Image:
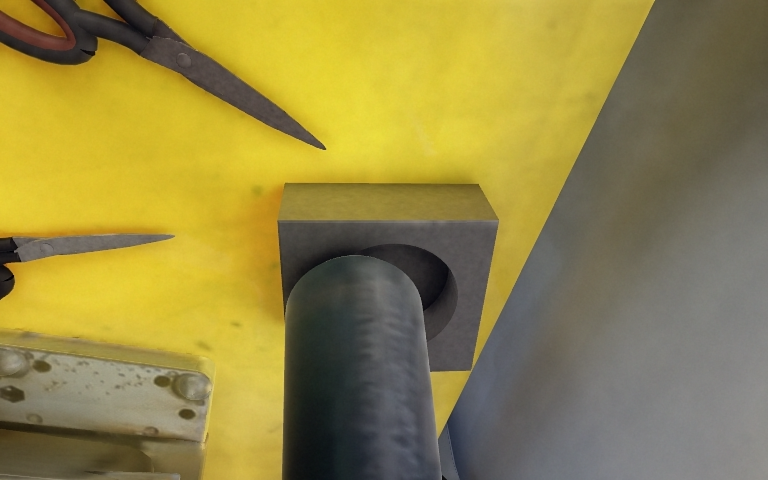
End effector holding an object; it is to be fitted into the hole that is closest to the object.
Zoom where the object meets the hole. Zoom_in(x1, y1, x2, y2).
zoom_in(180, 120, 540, 480)
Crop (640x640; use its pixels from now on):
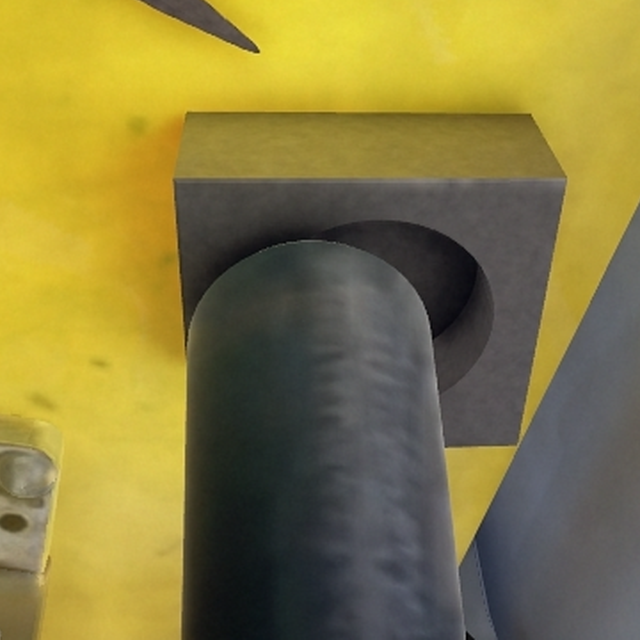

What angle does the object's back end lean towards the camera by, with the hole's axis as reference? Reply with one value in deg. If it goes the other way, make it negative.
5

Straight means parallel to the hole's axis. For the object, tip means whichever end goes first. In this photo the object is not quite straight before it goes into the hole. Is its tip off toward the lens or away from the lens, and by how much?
Away from the lens, 5°

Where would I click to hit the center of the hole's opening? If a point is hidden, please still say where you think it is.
(373, 324)

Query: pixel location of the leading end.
(310, 339)

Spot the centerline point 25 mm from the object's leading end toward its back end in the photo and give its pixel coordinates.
(312, 389)

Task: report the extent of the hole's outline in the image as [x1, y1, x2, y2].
[250, 219, 493, 415]

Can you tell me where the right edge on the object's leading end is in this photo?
(423, 327)

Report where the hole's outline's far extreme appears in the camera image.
(380, 414)

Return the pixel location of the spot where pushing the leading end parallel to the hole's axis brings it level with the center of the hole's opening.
(309, 329)

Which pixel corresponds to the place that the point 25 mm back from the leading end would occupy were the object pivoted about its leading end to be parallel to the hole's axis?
(313, 395)

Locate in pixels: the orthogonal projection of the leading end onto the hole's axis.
(374, 334)
